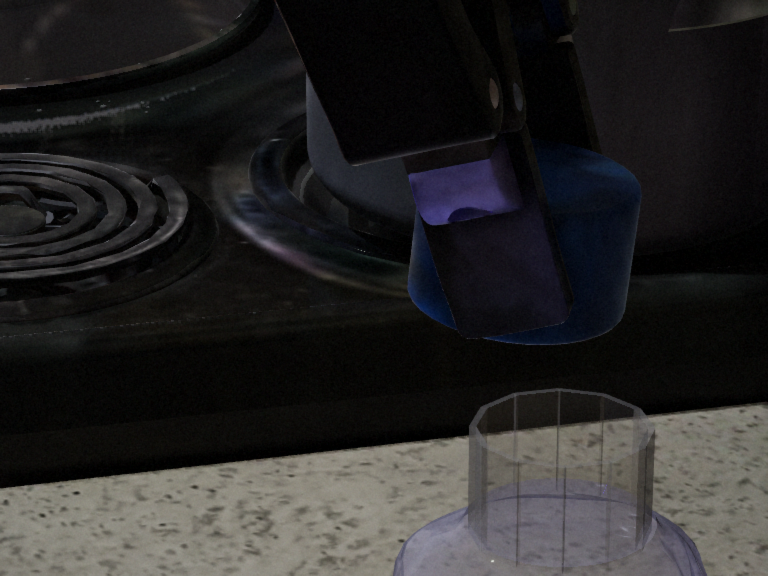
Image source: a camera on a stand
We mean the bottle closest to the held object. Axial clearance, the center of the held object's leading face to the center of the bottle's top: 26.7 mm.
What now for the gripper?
Swing the held object's tail end 6.0° left, pivoting on its leading end. Shift the held object 9.6 mm right and 1.1 mm farther from the camera. Then slide it straight on.
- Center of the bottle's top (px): [561, 427]
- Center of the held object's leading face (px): [514, 302]
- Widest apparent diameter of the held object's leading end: 217 px
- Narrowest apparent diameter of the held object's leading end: 83 px
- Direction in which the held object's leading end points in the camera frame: [-0.10, 0.92, 0.39]
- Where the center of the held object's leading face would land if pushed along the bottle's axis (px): [512, 428]
